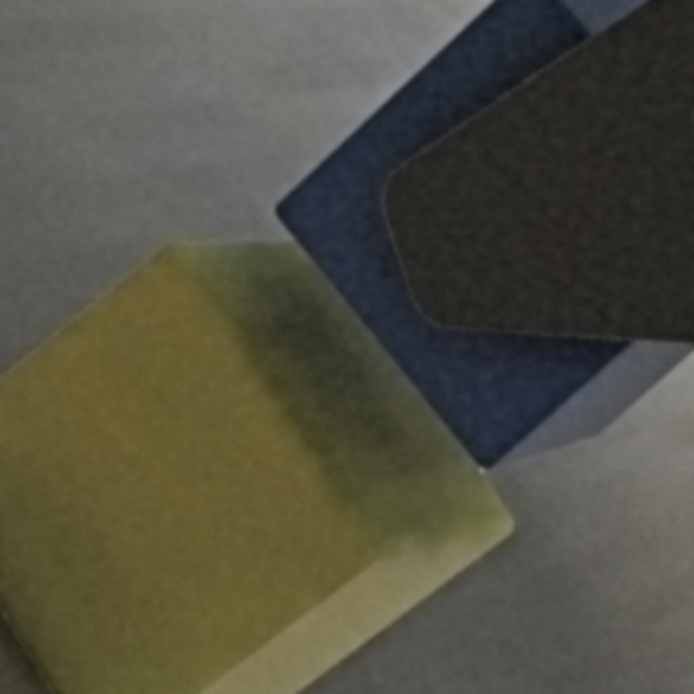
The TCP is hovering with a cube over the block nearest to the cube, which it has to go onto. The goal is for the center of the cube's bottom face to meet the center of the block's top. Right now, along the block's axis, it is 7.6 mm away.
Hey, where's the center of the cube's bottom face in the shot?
[435, 328]

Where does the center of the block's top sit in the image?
[352, 386]

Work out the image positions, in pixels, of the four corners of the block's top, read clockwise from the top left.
[168, 235], [327, 231], [524, 527], [379, 557]

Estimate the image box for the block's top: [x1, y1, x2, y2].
[168, 231, 524, 557]

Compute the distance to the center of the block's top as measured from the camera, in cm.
31.0 cm

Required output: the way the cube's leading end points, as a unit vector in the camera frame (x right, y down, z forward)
[-0.70, 0.65, 0.30]

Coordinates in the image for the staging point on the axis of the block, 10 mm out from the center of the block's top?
[455, 306]

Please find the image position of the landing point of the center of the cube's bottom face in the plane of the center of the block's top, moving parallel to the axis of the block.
[358, 388]

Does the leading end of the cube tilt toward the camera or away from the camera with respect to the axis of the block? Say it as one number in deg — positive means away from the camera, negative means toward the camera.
-1.1

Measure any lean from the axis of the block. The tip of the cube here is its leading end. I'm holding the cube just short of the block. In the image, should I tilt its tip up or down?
Up

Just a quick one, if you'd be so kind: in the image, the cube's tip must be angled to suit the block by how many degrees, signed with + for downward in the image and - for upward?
-4.3°

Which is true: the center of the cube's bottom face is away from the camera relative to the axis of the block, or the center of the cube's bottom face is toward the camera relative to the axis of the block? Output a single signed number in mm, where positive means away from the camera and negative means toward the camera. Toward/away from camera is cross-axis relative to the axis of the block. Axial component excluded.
+0.7

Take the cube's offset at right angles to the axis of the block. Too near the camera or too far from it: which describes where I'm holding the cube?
Too far from it.

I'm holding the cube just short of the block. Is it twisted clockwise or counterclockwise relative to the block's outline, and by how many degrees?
Counterclockwise, 3.3 degrees.
